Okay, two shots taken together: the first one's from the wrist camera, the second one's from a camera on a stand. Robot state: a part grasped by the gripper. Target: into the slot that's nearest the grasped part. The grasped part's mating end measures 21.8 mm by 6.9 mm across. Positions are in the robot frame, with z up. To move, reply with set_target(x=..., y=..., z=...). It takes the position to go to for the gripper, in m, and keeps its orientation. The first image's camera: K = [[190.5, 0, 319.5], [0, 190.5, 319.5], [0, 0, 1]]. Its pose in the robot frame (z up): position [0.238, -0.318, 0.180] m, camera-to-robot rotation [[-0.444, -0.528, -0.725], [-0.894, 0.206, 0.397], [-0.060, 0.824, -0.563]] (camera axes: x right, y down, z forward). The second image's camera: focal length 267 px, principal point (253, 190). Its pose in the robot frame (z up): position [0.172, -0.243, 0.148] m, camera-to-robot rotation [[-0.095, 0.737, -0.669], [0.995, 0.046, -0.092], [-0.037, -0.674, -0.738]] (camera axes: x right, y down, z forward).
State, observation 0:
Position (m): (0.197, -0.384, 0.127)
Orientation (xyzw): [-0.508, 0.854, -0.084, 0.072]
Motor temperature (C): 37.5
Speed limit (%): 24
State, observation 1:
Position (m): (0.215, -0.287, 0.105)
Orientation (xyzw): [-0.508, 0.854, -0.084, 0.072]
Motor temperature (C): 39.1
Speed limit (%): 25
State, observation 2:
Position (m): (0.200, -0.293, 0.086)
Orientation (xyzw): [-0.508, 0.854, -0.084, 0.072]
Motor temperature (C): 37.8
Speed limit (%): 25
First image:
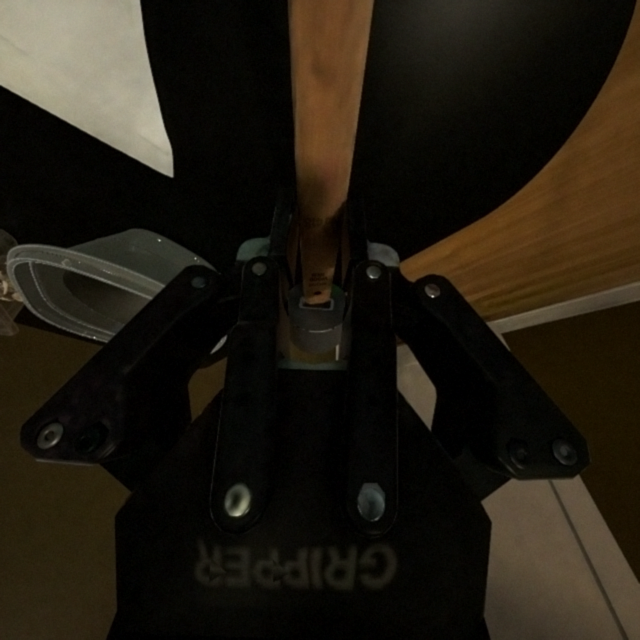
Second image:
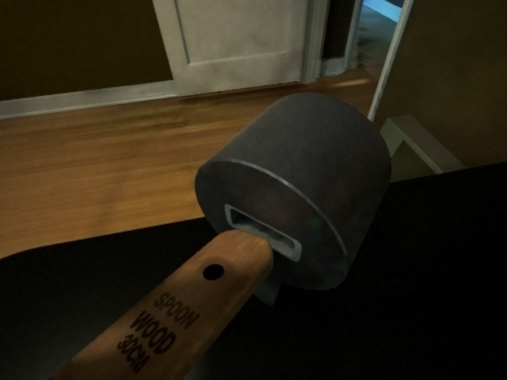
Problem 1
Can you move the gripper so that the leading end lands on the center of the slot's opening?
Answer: set_target(x=0.197, y=-0.291, z=0.086)

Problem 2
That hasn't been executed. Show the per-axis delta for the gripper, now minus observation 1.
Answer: (-0.015, -0.006, -0.019)
